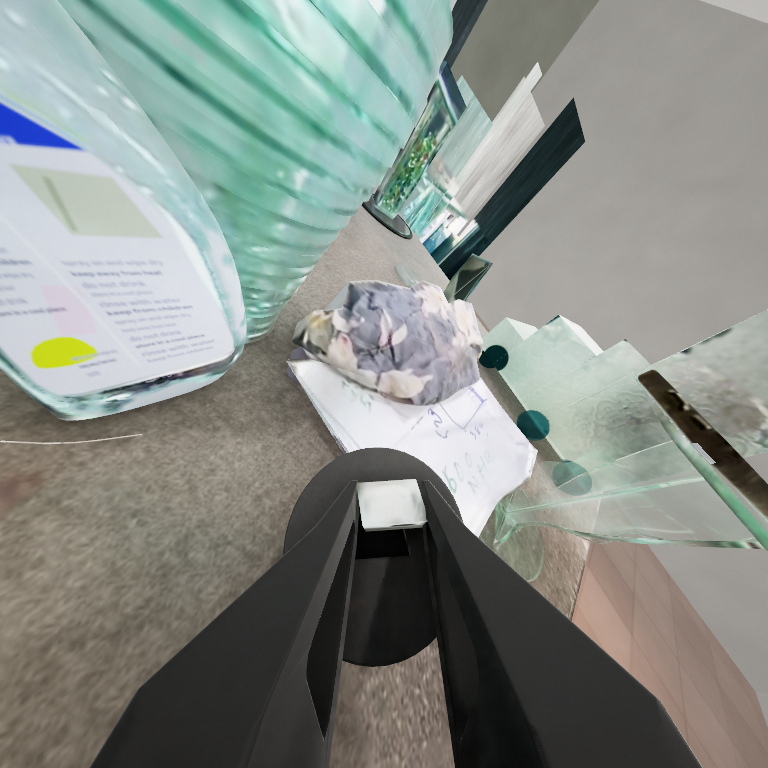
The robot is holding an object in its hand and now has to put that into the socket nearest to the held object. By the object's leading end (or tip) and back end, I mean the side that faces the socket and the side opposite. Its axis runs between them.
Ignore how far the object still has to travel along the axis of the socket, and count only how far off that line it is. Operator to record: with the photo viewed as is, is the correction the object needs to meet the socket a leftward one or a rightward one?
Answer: Leftward

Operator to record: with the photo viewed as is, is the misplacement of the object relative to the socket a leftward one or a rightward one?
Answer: Rightward

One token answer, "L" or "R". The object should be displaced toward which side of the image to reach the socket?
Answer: L

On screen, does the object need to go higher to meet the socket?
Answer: No

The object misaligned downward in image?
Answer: No
